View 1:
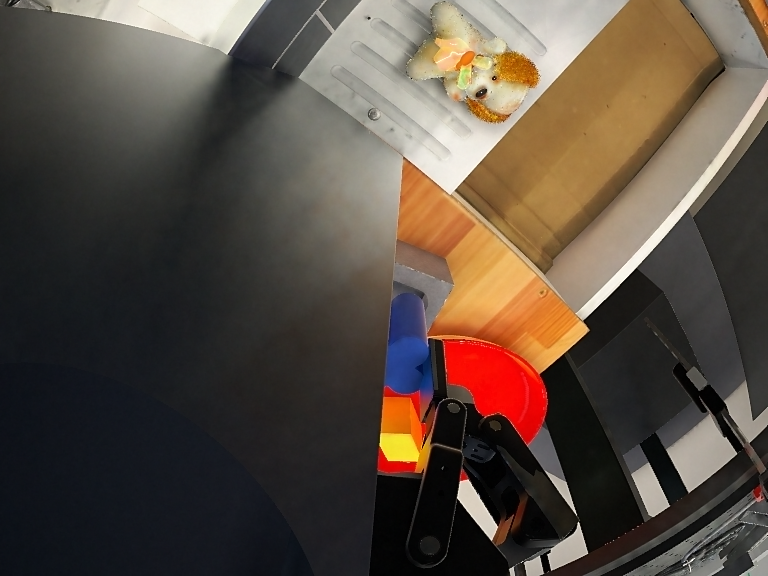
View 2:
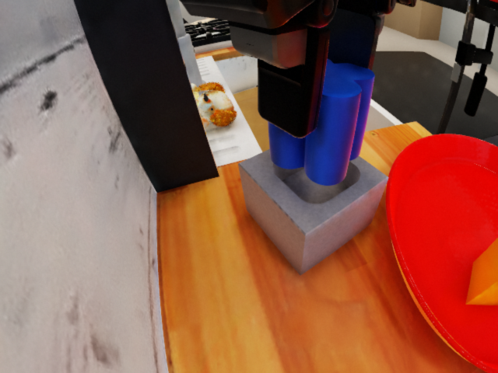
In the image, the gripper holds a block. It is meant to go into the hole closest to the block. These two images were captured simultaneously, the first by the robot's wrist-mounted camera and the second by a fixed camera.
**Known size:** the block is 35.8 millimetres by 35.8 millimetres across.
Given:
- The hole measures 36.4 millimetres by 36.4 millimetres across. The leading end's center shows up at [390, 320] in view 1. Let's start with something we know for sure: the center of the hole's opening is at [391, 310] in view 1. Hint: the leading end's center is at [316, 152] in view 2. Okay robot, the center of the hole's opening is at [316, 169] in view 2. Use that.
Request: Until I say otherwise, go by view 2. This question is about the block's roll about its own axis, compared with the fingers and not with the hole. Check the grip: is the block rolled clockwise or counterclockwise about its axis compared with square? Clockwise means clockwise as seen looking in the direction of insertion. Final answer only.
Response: counterclockwise
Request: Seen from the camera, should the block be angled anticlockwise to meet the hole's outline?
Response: No
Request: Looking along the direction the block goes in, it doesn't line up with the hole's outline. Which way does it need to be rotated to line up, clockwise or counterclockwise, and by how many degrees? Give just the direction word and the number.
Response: clockwise 21
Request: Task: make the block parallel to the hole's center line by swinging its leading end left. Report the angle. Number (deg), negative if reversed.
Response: -1
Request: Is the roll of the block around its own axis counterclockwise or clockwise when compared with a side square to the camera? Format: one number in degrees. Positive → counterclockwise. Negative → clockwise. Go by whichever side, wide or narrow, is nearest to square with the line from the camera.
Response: -24
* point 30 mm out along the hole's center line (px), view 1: [391, 341]
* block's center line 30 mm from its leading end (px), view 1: [388, 354]
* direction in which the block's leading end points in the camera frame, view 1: [0.03, -0.48, 0.87]
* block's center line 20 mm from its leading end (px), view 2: [319, 114]
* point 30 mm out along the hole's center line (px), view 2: [320, 115]
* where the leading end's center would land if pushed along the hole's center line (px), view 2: [315, 170]
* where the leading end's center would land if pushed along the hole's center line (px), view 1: [390, 309]
